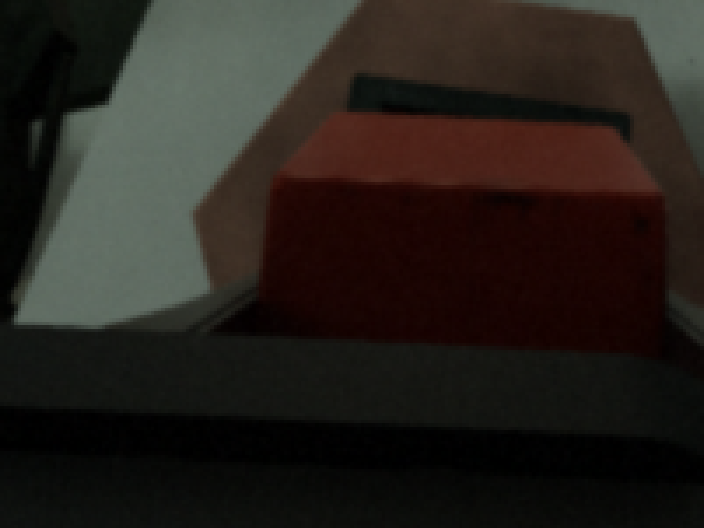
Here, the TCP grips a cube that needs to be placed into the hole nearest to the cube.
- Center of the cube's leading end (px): [464, 279]
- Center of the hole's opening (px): [471, 255]
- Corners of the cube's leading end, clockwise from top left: [332, 109], [616, 125], [608, 462], [298, 448]
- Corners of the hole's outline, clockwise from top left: [371, 100], [608, 135], [581, 426], [320, 386]
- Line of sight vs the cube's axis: 16°
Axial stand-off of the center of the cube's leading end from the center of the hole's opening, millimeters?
Unclear from nearly end-on: roughly 30 to 54 mm. A look from the side would settle it.
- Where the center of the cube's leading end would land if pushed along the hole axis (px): [467, 241]
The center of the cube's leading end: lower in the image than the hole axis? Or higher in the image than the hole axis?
Higher
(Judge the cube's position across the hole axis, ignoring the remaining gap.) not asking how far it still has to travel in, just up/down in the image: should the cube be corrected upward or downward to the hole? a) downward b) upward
a
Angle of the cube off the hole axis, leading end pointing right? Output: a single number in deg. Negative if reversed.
0
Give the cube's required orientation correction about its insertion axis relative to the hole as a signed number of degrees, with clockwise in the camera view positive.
5°
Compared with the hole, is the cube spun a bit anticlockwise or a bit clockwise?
anticlockwise
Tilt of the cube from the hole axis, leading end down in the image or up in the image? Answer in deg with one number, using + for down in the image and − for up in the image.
-6
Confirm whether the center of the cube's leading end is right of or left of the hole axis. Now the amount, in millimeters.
Left, 1 mm
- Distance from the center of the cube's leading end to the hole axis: 3 mm
